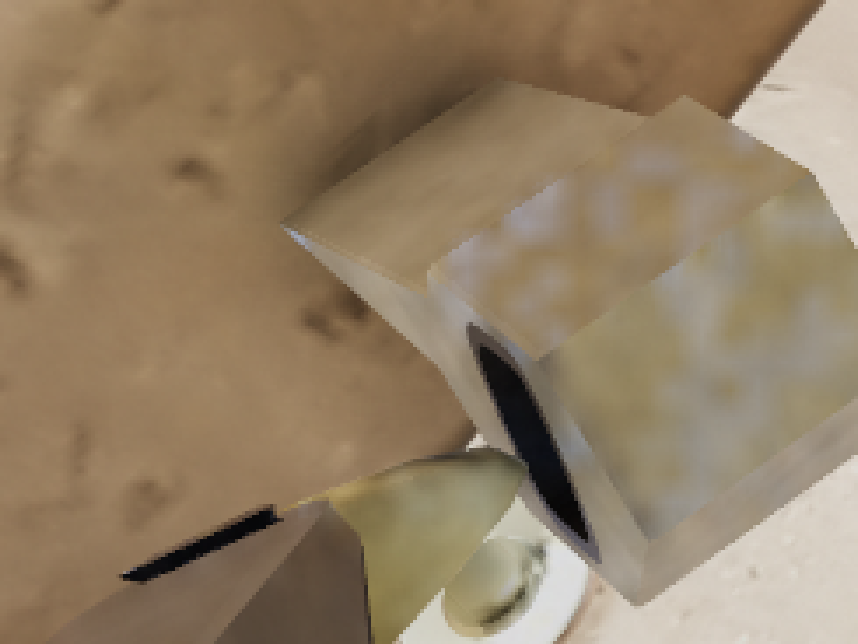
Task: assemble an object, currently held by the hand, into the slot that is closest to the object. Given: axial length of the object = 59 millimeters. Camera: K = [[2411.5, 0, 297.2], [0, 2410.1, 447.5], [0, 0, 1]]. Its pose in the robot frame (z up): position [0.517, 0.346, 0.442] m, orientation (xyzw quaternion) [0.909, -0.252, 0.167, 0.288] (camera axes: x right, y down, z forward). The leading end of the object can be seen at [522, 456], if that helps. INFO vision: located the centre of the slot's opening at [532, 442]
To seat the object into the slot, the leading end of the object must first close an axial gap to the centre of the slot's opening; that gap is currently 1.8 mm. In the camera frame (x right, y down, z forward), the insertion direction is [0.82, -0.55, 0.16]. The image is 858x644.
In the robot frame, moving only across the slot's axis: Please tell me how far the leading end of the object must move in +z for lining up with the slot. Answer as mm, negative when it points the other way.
-2.1
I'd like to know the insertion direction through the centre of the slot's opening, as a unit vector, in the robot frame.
[1.00, 0.00, 0.00]
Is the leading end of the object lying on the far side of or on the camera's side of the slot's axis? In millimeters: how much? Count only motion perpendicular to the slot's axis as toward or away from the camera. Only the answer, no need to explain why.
camera's side, 2.4 mm
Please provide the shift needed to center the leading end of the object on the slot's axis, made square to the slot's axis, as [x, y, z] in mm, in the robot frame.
[0.0, -1.2, -2.1]
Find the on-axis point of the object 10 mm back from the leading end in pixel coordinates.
[406, 535]
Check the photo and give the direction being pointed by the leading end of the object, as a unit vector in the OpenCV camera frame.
[0.82, -0.55, 0.15]
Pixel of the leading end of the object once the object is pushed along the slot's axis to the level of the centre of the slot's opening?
[542, 442]
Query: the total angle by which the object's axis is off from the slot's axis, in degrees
0.9°
